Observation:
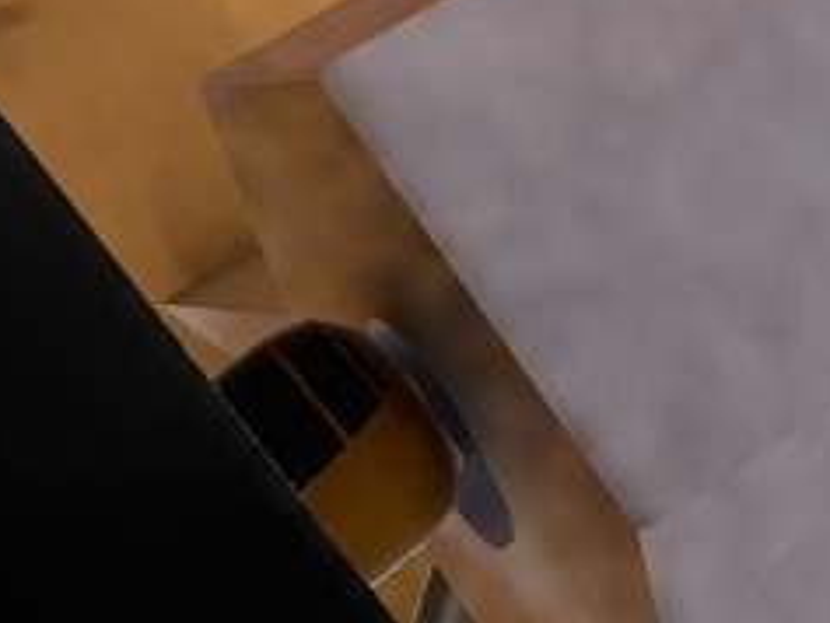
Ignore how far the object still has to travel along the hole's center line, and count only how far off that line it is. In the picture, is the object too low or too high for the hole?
It's too high in the picture.

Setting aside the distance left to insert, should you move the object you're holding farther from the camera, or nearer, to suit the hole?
Farther

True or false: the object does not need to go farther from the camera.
False

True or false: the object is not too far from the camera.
True

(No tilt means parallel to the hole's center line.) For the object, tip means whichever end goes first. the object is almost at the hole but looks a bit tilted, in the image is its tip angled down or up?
its tip is angled up.

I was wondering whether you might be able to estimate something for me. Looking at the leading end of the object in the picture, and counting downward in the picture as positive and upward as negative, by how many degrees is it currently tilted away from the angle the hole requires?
-7°

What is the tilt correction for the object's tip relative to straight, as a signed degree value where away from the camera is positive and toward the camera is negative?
+8°
